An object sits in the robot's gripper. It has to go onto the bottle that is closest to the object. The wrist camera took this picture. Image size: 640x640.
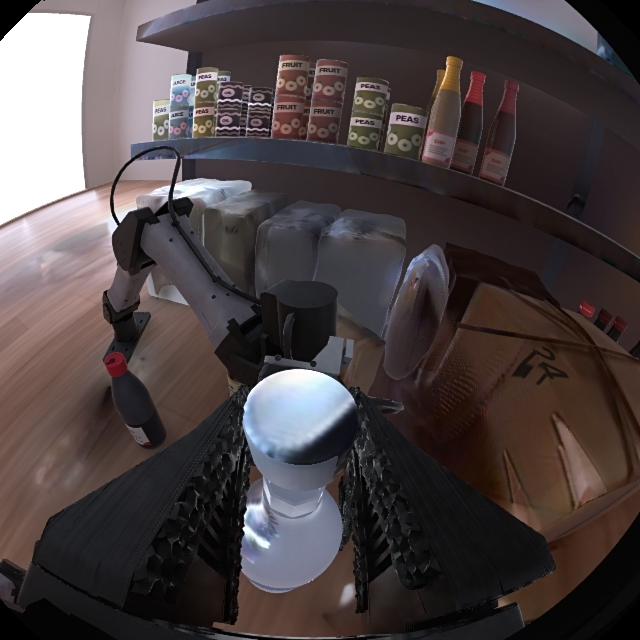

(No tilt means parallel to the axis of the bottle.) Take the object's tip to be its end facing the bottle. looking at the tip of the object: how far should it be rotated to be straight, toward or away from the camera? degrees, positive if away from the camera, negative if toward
-2.2°
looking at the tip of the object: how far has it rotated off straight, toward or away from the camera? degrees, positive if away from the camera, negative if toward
+2.2°
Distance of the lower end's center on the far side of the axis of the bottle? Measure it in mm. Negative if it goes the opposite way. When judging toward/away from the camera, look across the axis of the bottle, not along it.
-3.2
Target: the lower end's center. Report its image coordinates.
(300, 446)
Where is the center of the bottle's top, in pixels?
(295, 475)
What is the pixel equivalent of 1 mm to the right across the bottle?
2.2
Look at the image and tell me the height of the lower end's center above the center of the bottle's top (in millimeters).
34.0
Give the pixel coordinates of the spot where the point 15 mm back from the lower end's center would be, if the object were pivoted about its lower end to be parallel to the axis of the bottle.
(303, 422)
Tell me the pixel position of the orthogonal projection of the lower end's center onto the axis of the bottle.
(300, 438)
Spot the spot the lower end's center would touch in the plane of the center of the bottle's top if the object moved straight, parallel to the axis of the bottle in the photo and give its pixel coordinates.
(294, 481)
